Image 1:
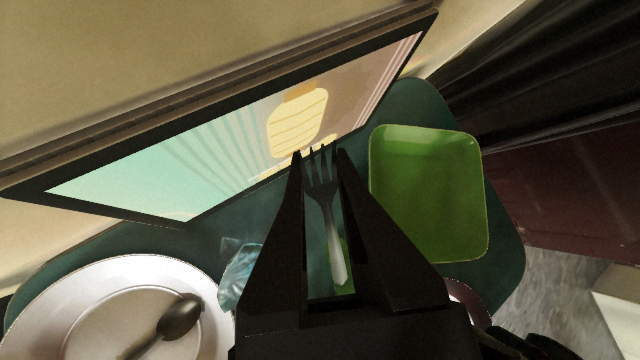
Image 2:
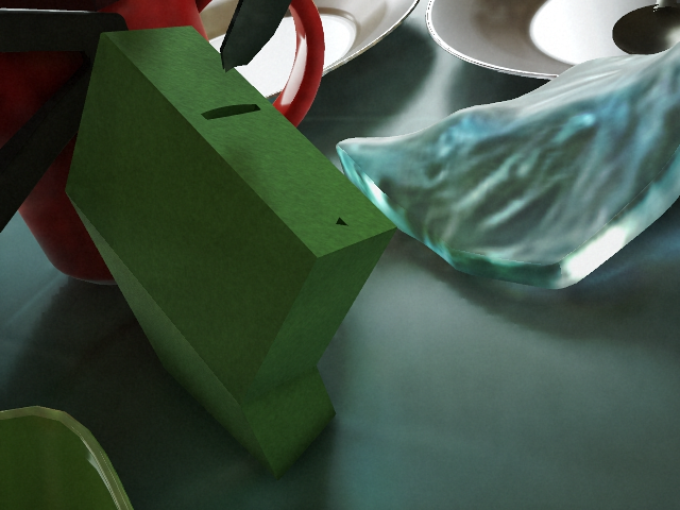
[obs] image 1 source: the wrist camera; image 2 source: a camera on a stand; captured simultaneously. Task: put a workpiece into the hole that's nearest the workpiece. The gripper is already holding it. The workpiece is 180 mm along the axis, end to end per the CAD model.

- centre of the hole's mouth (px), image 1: (344, 277)
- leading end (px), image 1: (341, 284)
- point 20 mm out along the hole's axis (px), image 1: (340, 275)
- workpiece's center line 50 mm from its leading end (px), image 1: (337, 261)
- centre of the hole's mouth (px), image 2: (230, 110)
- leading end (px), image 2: (234, 66)
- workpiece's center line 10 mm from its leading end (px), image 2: (248, 37)
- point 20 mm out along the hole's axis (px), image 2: (260, 31)
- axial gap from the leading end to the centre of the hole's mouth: 6.3 mm
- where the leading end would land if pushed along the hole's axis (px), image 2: (225, 90)
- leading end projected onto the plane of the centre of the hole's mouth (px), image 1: (342, 285)
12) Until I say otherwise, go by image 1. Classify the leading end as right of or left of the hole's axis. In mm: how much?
left, 1.9 mm
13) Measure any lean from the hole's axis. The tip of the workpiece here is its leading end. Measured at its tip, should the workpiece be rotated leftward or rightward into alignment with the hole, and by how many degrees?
Rightward, 6°
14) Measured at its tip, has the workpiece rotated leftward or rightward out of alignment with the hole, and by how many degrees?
Leftward, 6°
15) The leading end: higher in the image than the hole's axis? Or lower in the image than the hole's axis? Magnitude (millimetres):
lower, 7.5 mm
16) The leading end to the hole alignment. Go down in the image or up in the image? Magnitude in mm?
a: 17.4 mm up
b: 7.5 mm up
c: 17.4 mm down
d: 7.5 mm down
b
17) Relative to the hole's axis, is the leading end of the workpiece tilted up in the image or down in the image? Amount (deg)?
down, 18 degrees
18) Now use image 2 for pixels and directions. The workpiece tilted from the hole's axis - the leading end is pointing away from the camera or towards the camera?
away
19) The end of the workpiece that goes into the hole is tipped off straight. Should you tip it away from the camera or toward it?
toward
